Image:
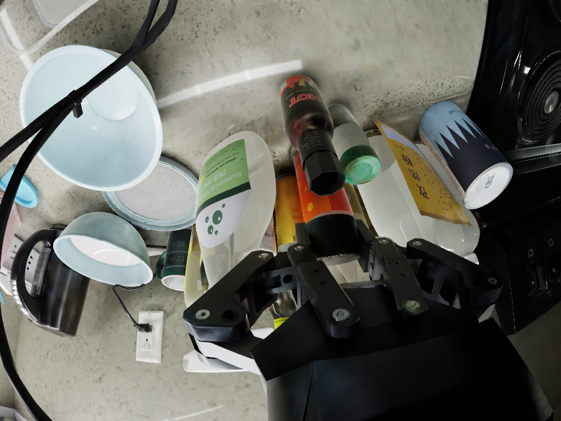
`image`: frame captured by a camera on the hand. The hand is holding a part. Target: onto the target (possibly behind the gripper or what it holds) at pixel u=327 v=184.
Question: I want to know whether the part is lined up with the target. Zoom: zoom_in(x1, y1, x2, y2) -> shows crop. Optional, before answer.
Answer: zoom_in(250, 150, 380, 280)
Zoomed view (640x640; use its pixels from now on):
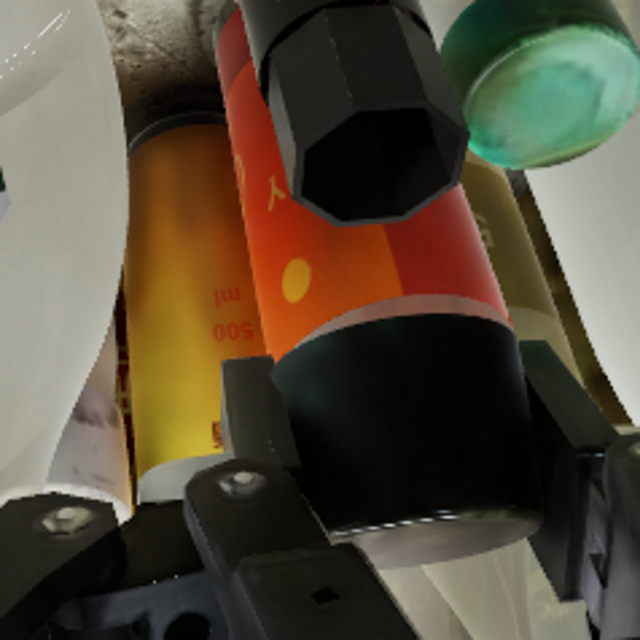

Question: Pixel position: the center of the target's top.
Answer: (380, 166)

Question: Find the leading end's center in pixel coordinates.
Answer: (393, 361)

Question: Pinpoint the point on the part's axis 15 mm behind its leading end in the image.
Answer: (408, 468)

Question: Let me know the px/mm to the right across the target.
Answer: 6.6

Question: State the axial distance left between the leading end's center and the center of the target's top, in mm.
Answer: 33.6

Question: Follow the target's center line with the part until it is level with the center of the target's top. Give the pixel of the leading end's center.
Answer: (344, 177)

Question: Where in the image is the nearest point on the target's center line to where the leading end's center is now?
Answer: (434, 349)

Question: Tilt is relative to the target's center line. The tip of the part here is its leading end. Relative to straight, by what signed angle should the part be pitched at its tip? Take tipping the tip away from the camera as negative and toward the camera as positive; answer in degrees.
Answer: -12.7°

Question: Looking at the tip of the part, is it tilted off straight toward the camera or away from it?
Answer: Toward

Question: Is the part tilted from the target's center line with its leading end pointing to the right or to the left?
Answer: right

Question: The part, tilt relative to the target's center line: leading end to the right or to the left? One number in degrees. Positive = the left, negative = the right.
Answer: -6.3

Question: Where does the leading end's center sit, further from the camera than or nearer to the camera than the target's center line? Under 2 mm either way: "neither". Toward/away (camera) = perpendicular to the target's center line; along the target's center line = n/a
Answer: neither
